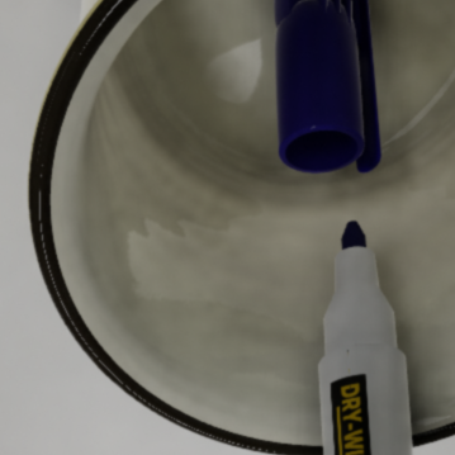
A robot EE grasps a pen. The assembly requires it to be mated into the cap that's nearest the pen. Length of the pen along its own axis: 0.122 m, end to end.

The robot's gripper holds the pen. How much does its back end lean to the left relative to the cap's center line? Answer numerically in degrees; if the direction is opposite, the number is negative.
0
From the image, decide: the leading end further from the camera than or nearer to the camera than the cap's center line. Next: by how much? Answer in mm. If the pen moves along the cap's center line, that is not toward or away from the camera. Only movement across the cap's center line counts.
further, 2 mm
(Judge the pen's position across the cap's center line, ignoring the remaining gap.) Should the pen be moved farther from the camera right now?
No
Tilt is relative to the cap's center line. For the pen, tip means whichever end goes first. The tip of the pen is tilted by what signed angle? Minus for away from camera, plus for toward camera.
-7°
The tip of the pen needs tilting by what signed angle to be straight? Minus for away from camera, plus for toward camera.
+7°
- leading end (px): [352, 221]
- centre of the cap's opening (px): [321, 150]
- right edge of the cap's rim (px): [357, 147]
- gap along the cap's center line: 13 mm
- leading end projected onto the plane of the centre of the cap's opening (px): [348, 154]
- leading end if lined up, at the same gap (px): [324, 218]
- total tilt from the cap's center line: 7°
